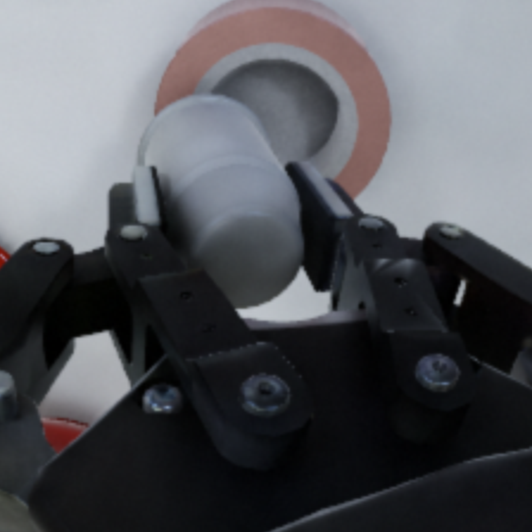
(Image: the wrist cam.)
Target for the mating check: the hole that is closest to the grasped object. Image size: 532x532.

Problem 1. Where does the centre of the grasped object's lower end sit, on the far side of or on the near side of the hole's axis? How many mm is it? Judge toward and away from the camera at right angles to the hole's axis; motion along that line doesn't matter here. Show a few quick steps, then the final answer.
Leading end at [203, 158], hole at [272, 127]
Gap along the axis ≈ 8.8 mm
Pushed straight in, it lands at [206, 147]
Its miss has a component of 29.6 px to the far side
Scale that way ≈ 2.59 px/mm
Offset = 29.6 / 2.59 = 11.4 mm
Answer: 11.4 mm to the far side

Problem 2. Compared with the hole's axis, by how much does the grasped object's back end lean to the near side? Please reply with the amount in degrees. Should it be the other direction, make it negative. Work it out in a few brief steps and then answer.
Leading end at [203, 158]
50 mm back along its center line: [231, 223]
If it were straight, that would be at [180, 239]
The difference has a component of 20.7 px to the near side
At about 3.07 px/mm, that's 20.7 / 3.07 = 6.7 mm
Its back end leans asin(6.7 / 50) = 8° that way, so its leading end points to the far side
Answer: 8

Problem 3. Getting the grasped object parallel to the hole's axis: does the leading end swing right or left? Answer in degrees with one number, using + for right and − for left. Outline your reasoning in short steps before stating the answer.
Leading end at [203, 158]
50 mm back along its center line: [231, 223]
If it were straight, that would be at [180, 239]
The difference has a component of 47.6 px right
At about 3.7 px/mm, that's 47.6 / 3.7 = 12.9 mm
Its back end leans asin(12.9 / 50) = 15° that way, so its leading end points left
Answer: 15
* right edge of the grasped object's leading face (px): [267, 162]
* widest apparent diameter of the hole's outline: 141 px
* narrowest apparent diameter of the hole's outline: 131 px
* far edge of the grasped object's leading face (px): [196, 218]
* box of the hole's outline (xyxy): [201, 58, 343, 190]
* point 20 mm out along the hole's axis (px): [271, 152]
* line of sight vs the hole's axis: 23°
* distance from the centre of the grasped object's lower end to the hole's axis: 24.8 mm
